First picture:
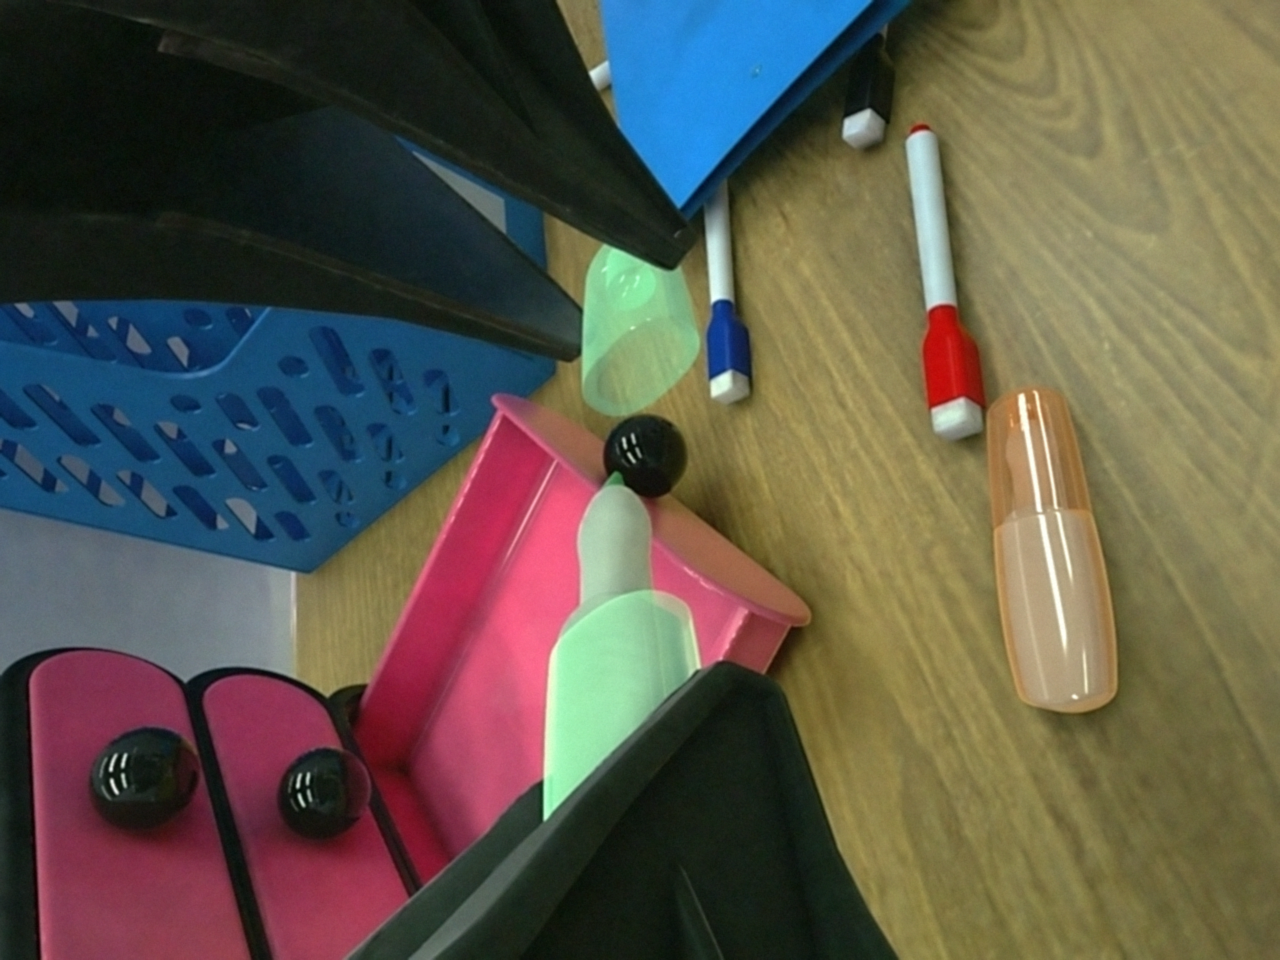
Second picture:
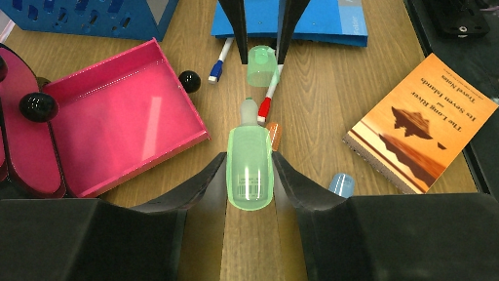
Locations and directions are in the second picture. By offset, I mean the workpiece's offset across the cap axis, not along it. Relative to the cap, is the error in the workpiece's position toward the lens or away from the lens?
Away from the lens

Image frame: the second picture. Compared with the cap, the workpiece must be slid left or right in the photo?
Right

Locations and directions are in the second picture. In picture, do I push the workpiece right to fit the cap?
Yes

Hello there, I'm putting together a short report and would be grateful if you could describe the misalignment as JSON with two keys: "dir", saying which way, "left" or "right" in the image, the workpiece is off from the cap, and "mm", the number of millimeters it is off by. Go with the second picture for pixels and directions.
{"dir": "left", "mm": 11.4}
